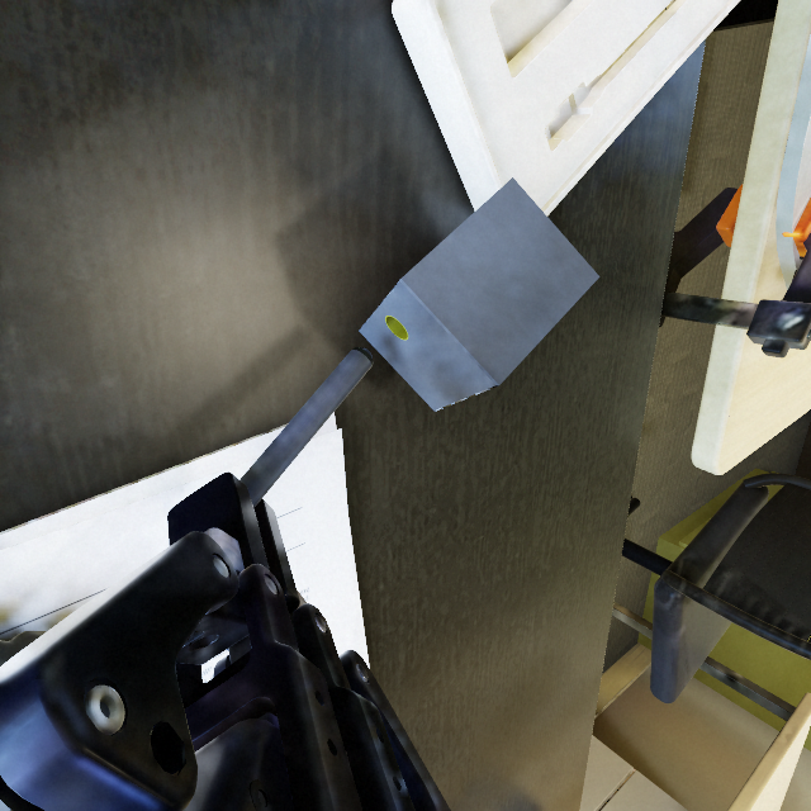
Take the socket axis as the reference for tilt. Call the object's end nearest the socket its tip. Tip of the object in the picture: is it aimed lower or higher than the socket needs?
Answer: higher
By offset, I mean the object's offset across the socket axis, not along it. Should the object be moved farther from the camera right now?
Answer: No
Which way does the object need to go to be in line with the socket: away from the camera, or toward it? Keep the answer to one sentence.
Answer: It needs to go toward the camera.
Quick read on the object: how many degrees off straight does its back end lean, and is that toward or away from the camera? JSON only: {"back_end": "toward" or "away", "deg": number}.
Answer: {"back_end": "toward", "deg": 5}
